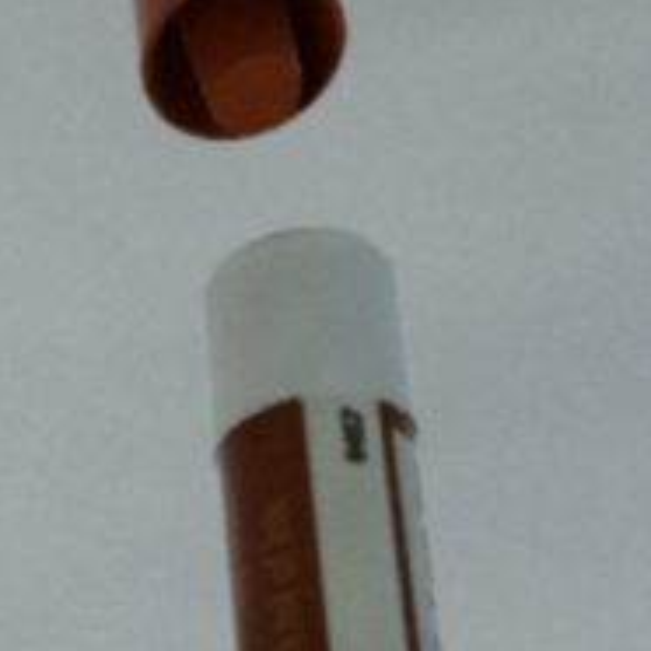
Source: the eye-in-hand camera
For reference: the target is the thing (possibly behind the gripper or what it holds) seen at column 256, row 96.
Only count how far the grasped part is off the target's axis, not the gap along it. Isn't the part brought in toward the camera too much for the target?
No
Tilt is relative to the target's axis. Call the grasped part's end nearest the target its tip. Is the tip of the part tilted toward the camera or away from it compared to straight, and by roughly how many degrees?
Toward the camera, 7.6°
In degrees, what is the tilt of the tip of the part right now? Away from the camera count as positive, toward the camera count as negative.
-7.6°
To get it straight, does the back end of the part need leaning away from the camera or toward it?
Toward the camera
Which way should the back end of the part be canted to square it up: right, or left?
It should be canted right.
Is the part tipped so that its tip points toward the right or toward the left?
Its tip points toward the right.
